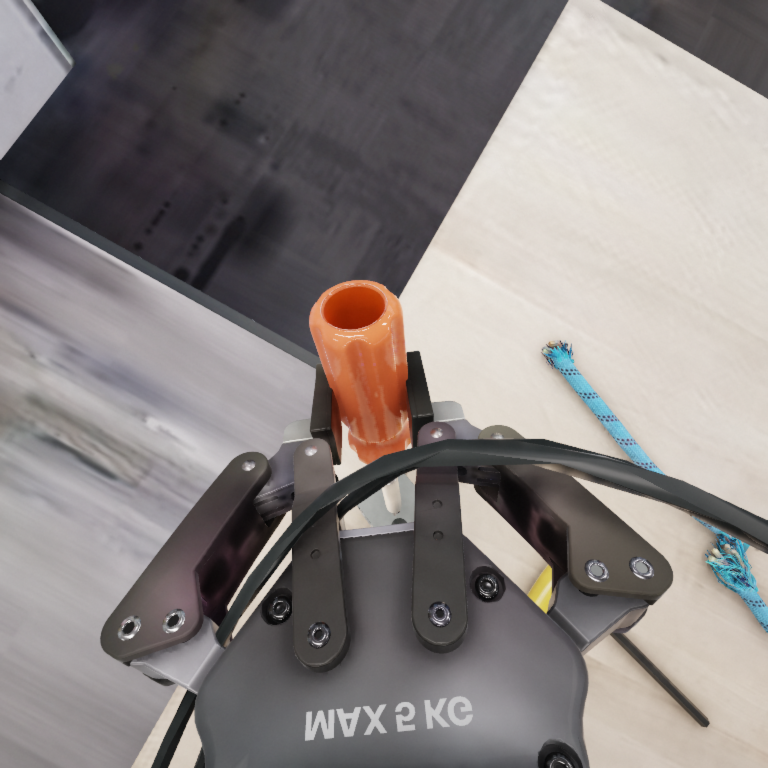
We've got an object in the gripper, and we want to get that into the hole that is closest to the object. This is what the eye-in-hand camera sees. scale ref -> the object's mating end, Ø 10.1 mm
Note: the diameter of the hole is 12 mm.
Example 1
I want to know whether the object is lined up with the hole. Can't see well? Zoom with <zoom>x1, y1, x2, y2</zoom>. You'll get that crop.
<zoom>350, 460, 450, 560</zoom>
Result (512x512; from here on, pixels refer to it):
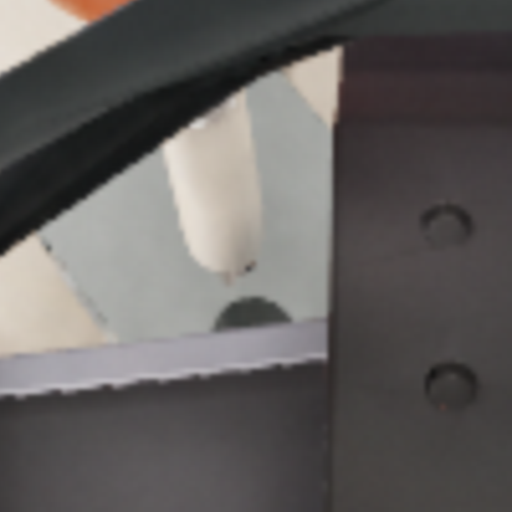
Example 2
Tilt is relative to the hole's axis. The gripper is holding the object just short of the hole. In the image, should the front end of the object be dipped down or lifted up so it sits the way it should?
up
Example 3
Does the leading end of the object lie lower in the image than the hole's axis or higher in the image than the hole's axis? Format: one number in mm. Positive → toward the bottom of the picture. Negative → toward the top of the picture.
-3.6
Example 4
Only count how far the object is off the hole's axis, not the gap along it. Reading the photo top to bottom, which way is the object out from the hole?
Toward the top
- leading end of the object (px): (233, 271)
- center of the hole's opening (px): (253, 340)
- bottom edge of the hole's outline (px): (254, 385)
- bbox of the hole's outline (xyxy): [210, 297, 296, 385]
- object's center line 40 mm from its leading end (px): (209, 156)
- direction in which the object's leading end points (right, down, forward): [0.09, 0.58, 0.81]
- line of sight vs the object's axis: 19°
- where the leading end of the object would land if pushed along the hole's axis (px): (245, 314)
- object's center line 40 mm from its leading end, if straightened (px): (209, 187)
